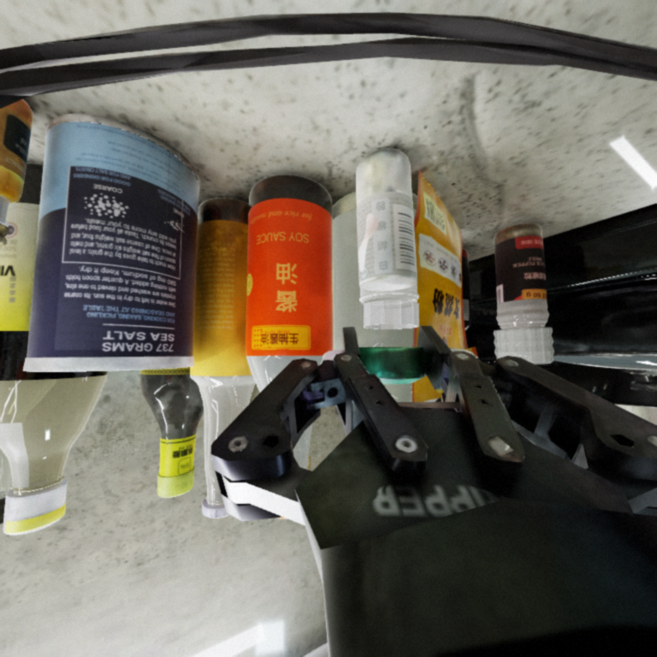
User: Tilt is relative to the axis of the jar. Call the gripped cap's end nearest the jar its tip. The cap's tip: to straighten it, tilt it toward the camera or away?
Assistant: Away, by 2°.

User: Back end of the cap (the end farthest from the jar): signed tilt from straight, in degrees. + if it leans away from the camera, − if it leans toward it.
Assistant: 2°

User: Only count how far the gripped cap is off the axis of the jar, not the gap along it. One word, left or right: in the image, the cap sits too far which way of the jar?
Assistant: left
